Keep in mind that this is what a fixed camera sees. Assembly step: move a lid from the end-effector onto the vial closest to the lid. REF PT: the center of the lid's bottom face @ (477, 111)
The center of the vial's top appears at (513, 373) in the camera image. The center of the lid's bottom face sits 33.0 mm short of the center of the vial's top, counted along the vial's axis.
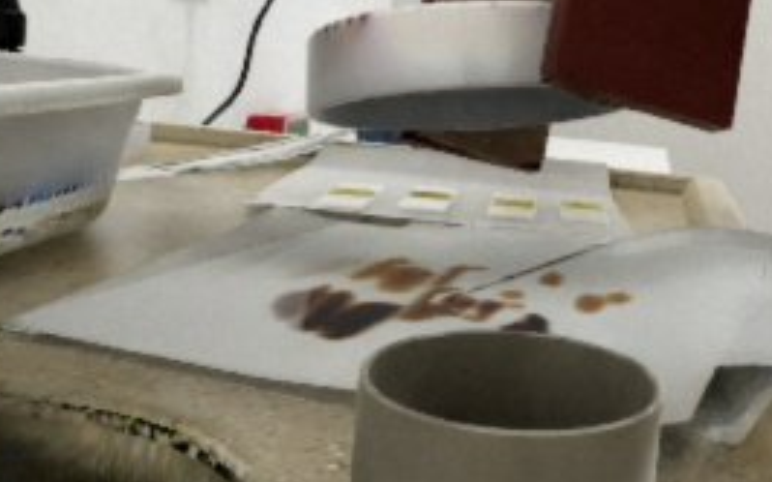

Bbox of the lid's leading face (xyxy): [307, 84, 641, 131]
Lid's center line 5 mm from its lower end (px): (475, 73)
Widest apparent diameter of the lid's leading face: 335 px
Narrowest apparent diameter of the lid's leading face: 44 px
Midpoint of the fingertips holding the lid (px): (541, 128)
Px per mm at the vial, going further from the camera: 2.6
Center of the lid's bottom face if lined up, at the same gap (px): (538, 118)
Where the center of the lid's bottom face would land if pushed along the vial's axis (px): (453, 362)
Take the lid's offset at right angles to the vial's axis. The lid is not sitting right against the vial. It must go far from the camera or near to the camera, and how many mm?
Near to the camera, by 2.5 mm.
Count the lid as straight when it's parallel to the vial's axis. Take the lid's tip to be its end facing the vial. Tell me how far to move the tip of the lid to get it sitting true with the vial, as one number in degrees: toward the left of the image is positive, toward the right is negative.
8°
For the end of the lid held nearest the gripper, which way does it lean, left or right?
left
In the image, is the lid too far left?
Yes
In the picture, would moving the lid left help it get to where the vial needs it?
No
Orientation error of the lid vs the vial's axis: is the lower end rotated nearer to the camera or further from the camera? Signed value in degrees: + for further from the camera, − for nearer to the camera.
-12
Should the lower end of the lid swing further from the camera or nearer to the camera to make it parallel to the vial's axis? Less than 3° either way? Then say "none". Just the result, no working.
Further
